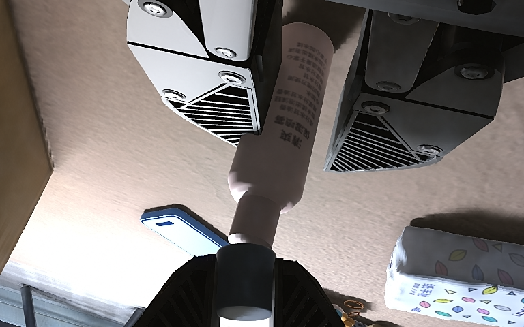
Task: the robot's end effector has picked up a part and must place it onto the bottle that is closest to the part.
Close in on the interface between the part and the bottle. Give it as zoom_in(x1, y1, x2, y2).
zoom_in(180, 207, 300, 327)
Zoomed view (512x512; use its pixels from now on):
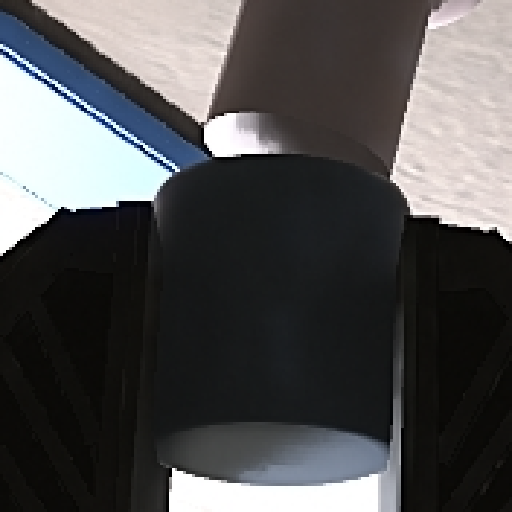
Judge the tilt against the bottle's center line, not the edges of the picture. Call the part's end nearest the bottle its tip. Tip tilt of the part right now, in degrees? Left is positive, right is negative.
+12°
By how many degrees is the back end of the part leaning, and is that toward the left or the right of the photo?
12°, toward the right.
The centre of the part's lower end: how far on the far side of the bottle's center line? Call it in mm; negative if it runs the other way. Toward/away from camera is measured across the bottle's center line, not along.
-0.5
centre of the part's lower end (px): [282, 197]
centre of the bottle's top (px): [296, 157]
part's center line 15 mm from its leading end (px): [270, 455]
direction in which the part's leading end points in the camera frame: [0.03, -0.85, 0.53]
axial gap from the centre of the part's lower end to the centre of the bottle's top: 2.8 mm
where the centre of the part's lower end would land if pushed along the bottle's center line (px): [294, 153]
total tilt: 12°
